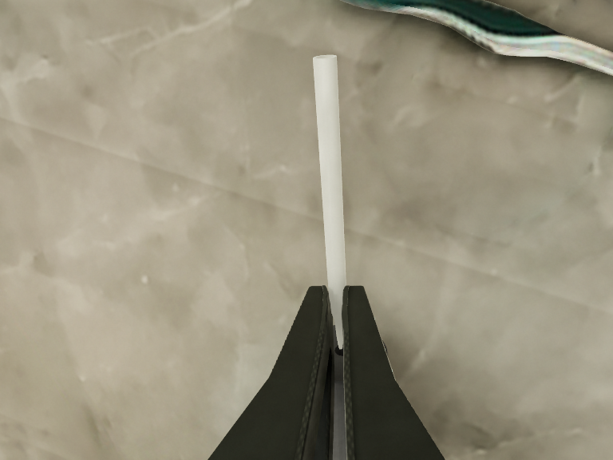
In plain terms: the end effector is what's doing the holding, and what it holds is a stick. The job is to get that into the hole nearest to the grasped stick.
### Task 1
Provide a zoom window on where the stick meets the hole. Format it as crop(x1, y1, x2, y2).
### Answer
crop(240, 240, 420, 420)
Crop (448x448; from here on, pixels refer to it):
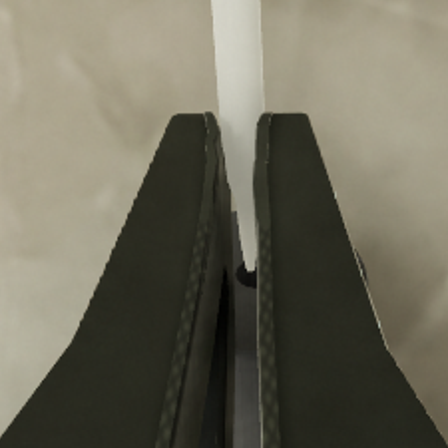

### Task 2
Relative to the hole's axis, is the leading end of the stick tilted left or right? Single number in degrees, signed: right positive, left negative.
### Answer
1

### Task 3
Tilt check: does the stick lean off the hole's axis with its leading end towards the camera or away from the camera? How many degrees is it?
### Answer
7 deg away

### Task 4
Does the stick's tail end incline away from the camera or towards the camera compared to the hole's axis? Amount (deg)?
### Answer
7 deg towards

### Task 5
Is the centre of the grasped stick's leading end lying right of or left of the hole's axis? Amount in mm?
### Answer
0.8 mm left

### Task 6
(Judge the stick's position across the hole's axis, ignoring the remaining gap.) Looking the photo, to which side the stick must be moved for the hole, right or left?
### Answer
Right

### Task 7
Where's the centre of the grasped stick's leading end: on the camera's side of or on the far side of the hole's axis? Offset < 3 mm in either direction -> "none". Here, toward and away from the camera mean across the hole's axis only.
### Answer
camera's side

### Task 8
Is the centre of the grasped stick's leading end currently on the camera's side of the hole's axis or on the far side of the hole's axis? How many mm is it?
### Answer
9.5 mm to the camera's side

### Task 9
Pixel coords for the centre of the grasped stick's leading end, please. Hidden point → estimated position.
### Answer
(250, 269)

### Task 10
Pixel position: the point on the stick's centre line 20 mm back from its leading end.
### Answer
(242, 128)

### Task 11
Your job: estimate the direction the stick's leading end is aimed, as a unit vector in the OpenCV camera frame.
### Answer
[0.08, 0.87, 0.50]

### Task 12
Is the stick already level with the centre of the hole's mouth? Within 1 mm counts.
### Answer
no

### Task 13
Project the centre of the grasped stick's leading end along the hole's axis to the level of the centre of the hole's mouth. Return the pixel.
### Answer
(252, 327)
